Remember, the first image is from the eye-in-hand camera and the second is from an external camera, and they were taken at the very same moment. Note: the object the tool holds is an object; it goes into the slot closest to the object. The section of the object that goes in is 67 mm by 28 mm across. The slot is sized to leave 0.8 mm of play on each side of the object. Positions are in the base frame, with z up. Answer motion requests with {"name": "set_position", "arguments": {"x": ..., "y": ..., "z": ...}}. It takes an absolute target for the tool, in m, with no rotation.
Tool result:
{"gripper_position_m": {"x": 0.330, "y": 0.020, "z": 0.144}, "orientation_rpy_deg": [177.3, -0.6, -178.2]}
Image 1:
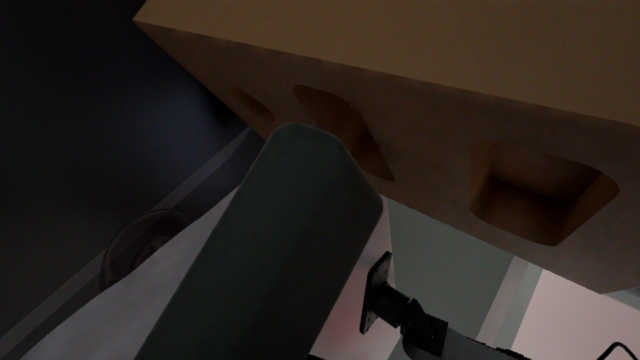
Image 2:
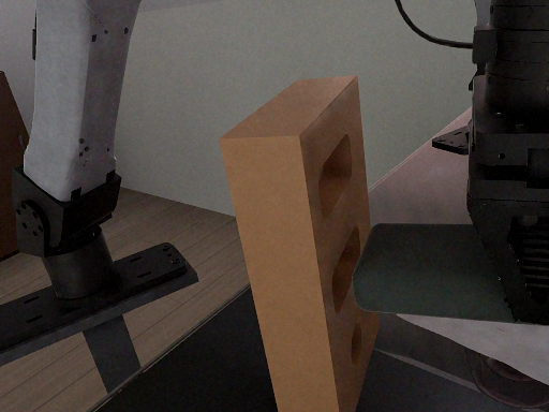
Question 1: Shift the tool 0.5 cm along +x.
{"name": "set_position", "arguments": {"x": 0.335, "y": 0.020, "z": 0.144}}
